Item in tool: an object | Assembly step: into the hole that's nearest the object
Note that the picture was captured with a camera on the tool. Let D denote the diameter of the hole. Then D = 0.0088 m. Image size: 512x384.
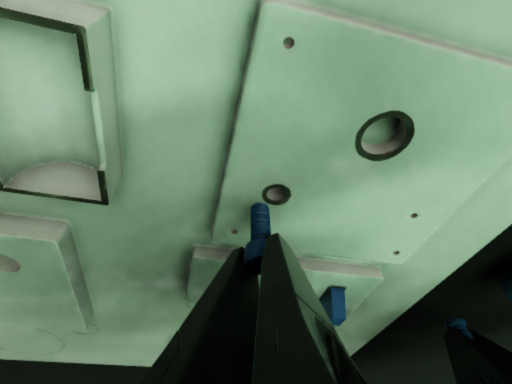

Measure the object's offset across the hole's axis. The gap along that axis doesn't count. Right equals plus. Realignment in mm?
7.6 mm
